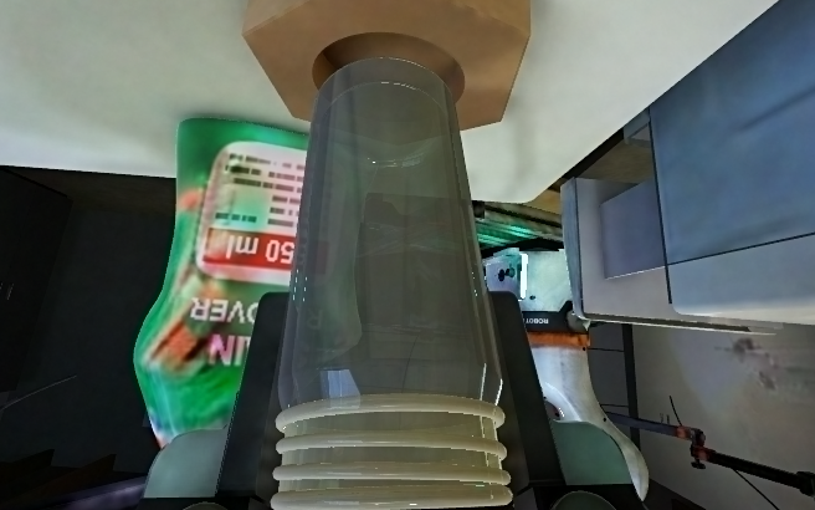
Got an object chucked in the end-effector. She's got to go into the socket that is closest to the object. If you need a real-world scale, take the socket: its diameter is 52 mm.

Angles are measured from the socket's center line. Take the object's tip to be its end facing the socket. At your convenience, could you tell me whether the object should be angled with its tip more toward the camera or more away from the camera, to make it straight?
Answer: Toward
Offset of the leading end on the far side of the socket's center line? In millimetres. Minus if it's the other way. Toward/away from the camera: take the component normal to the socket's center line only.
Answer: -0.4
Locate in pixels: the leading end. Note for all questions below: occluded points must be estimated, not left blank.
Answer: (384, 114)
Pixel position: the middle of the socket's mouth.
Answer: (388, 85)
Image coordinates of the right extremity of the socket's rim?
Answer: (463, 92)
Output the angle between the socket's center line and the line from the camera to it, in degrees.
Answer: 57 deg
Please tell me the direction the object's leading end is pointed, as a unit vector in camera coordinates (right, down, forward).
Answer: [-0.02, -0.82, 0.58]
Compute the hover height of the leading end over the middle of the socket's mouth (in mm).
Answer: 11.7 mm
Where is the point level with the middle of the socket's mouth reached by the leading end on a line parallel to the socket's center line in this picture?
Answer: (387, 84)
